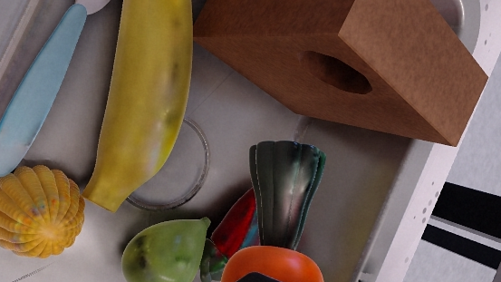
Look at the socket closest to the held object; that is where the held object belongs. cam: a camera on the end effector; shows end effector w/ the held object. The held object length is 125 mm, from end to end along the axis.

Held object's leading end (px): (288, 148)
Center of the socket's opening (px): (333, 73)
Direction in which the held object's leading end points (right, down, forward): [0.14, -0.95, 0.28]
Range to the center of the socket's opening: 16.6 cm
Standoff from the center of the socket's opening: 34 mm
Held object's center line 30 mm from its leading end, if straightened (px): (243, 238)
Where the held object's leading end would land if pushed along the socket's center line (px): (337, 52)
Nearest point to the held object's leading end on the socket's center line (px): (291, 158)
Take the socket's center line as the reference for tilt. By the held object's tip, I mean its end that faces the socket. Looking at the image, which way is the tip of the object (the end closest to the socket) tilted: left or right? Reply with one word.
left
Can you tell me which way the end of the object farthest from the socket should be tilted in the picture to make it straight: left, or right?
Left
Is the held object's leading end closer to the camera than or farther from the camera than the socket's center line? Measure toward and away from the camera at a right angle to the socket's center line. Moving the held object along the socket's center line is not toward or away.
Closer
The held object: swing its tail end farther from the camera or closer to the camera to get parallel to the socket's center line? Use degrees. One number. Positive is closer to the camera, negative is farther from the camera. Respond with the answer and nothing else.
-12
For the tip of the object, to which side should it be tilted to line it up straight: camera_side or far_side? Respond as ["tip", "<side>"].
["tip", "camera_side"]
